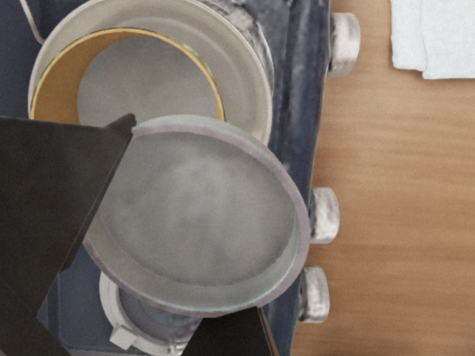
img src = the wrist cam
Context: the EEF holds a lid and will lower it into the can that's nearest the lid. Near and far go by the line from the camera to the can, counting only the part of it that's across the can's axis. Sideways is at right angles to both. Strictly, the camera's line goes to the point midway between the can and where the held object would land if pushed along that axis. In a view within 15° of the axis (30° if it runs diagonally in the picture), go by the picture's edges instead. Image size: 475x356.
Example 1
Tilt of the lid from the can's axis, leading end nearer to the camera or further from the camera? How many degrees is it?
17° nearer
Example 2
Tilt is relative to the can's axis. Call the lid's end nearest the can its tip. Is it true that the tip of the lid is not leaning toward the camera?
No
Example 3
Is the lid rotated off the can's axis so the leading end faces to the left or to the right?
right
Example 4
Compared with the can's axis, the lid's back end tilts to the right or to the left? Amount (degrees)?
3° left
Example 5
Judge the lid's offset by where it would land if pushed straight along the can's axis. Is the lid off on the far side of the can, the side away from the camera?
Yes
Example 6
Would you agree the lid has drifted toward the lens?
No
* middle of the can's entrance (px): (126, 129)
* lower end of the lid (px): (192, 207)
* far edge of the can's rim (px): (95, 211)
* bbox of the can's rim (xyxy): [34, 31, 222, 218]
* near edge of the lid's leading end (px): (231, 123)
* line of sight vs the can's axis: 15°
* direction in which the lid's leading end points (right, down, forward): [0.21, -0.43, 0.88]
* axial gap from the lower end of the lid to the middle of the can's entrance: 1.50 cm
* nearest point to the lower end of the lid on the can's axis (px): (116, 139)
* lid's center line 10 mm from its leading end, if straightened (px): (191, 221)
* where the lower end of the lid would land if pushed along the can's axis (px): (193, 190)
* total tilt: 17°
